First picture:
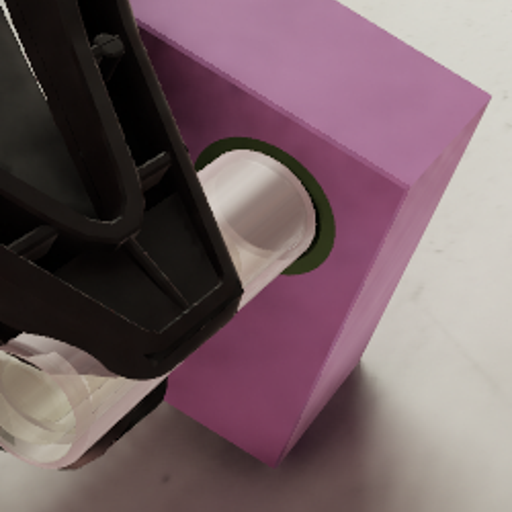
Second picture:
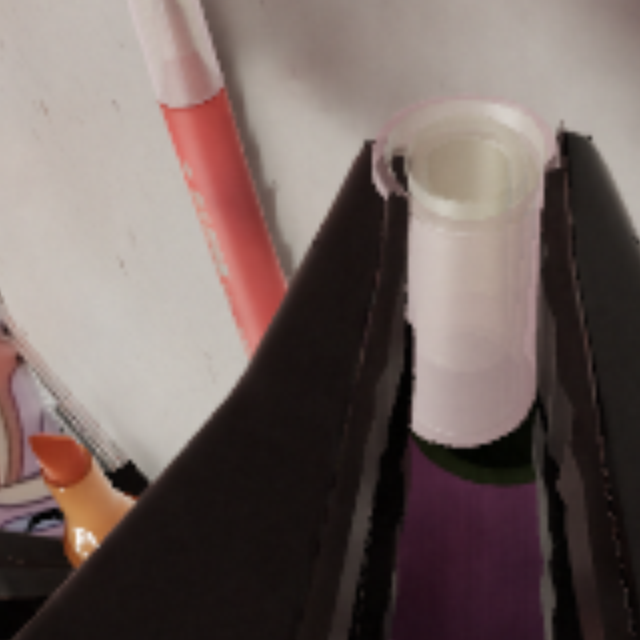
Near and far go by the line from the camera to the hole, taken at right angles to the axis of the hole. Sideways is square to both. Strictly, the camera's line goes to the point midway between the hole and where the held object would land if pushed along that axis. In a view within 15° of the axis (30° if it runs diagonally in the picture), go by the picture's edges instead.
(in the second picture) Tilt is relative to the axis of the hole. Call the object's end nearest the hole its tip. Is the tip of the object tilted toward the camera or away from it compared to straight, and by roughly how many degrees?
Away from the camera, 2°
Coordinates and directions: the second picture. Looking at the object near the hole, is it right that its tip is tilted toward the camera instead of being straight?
No
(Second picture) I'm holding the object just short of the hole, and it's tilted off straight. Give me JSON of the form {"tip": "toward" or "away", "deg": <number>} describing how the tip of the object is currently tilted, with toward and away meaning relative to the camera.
{"tip": "away", "deg": 2}
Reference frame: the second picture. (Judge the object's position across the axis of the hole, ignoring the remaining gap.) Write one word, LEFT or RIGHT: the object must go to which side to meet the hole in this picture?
RIGHT
